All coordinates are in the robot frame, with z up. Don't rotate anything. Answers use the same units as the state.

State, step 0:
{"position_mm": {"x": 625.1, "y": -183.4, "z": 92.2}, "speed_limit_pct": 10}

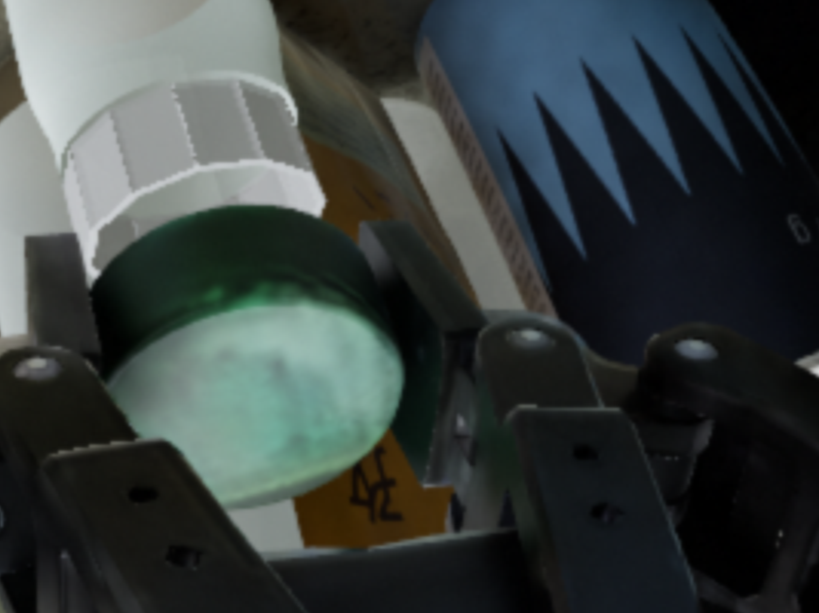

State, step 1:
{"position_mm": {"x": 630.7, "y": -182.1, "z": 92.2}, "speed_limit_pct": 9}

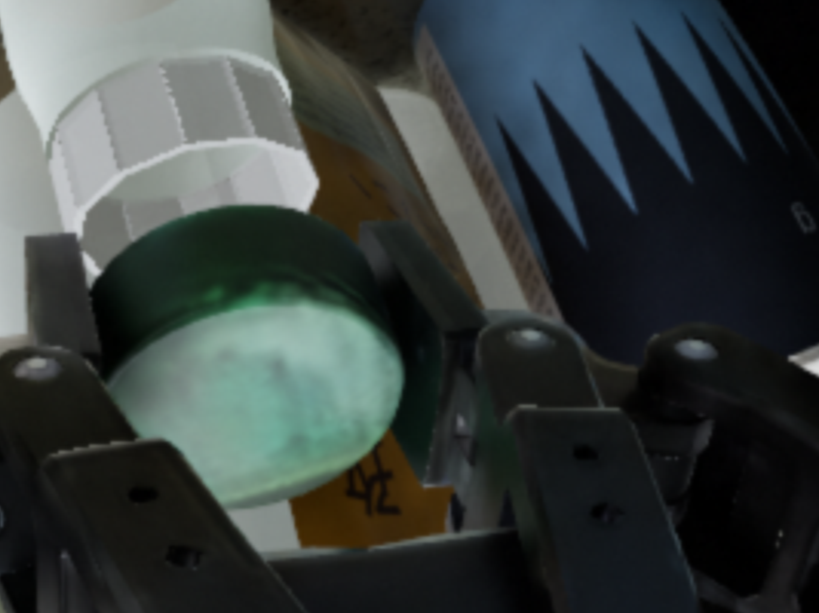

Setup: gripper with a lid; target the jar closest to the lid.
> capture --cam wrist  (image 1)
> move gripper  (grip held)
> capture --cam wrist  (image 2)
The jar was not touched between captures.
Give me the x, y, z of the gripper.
{"x": 630.7, "y": -182.1, "z": 92.2}

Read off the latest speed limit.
9%

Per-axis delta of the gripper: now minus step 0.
{"x": 5.6, "y": 1.3, "z": 0.0}

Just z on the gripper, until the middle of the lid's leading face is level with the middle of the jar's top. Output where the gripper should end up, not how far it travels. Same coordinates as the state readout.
{"x": 630.7, "y": -182.1, "z": 77.0}

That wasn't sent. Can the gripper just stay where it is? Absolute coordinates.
{"x": 630.7, "y": -182.1, "z": 92.2}
